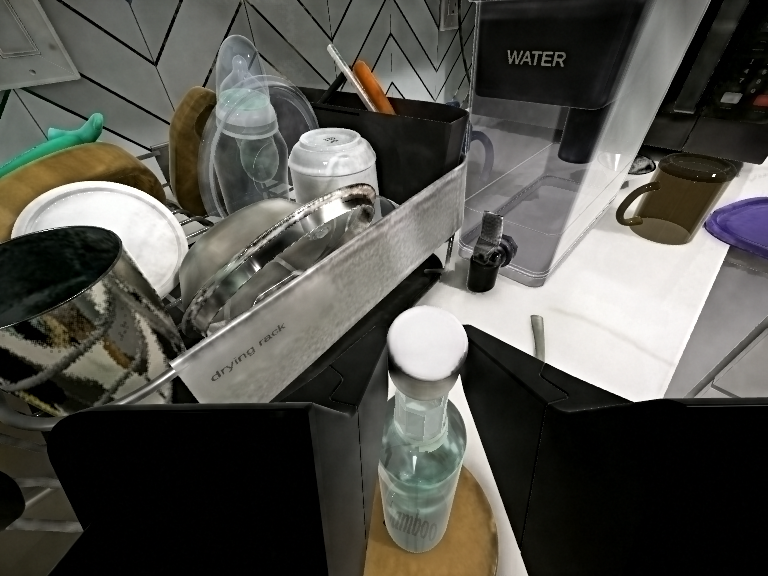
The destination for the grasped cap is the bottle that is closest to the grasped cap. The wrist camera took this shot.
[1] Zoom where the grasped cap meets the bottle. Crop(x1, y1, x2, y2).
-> crop(350, 280, 510, 440)
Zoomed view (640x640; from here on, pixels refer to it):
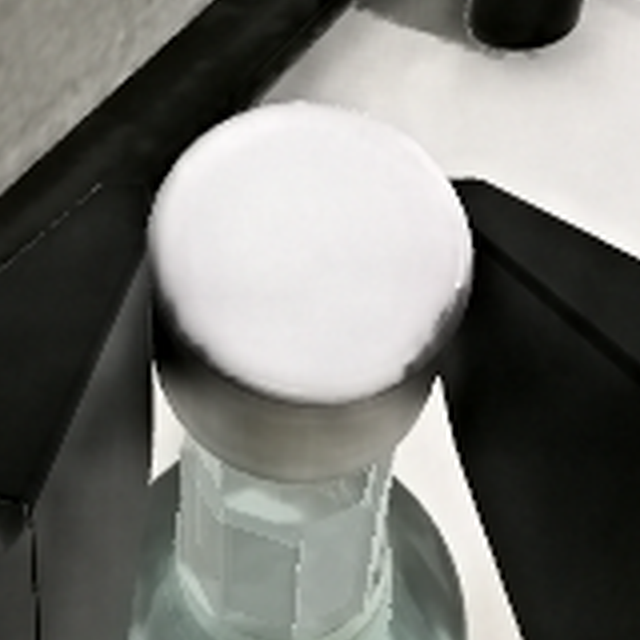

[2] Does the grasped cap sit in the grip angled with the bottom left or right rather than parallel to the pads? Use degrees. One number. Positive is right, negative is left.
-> 1

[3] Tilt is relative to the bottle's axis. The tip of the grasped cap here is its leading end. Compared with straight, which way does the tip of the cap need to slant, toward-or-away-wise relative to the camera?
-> Toward the camera

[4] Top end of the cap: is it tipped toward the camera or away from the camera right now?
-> toward

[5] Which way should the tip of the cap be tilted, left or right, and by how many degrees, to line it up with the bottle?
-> Right, 2 degrees

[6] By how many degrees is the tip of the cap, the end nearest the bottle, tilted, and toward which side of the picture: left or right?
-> 2° to the left

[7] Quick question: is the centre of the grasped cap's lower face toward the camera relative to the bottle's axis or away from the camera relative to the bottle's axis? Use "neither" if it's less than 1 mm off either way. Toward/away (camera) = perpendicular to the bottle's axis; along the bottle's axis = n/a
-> away

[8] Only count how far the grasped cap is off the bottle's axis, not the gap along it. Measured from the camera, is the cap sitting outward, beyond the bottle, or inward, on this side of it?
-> Outward
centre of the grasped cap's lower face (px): (292, 341)
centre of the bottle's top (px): (288, 445)
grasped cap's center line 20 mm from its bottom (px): (308, 245)
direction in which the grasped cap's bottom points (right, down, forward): [0.05, 0.53, 0.85]
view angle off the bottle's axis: 32°

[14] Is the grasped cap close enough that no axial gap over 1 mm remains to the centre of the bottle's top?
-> no
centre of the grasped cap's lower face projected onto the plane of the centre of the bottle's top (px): (289, 397)
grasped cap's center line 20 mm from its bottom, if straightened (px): (301, 175)
